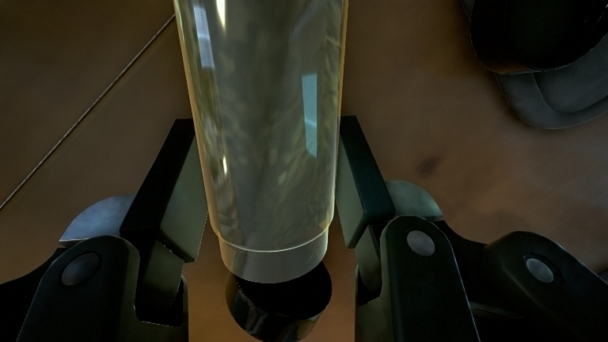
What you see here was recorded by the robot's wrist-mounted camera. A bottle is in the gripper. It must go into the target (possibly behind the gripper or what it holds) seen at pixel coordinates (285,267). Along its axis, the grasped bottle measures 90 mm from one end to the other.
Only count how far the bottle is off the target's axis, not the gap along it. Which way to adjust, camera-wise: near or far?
Far.

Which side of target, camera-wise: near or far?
Near.

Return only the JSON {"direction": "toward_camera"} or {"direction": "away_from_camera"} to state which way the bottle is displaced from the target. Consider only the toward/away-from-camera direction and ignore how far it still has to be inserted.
{"direction": "toward_camera"}

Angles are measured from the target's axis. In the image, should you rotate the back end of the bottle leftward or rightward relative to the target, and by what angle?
Rightward, 20°

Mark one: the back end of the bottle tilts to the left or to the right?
left

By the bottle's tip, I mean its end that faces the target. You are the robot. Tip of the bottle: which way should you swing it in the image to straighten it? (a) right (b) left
b

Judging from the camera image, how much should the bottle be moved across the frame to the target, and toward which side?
8.1 mm toward the right

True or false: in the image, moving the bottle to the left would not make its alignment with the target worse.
False

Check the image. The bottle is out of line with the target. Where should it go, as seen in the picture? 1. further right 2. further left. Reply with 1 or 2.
1

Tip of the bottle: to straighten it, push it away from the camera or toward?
Toward
